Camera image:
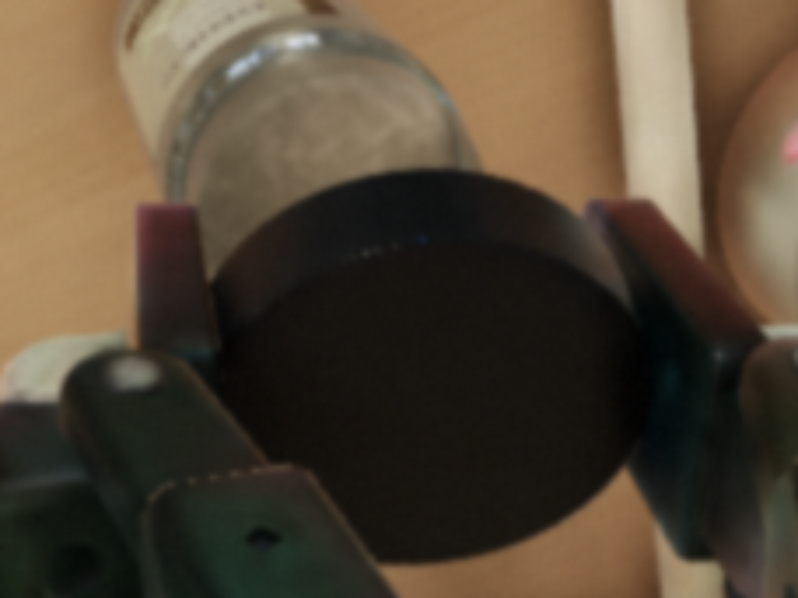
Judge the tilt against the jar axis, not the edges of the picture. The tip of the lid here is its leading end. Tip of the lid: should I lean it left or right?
Left.
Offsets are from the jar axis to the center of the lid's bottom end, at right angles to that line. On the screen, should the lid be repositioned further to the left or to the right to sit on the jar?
It should be repositioned further to the right.
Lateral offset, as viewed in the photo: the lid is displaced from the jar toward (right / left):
Left
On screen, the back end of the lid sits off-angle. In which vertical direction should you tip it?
Up
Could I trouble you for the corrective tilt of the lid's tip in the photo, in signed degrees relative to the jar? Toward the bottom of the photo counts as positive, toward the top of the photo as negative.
+17°
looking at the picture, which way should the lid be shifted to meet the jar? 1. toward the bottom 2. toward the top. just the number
2
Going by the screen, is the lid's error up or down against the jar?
The error is down on the screen.
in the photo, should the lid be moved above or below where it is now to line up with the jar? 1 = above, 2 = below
1
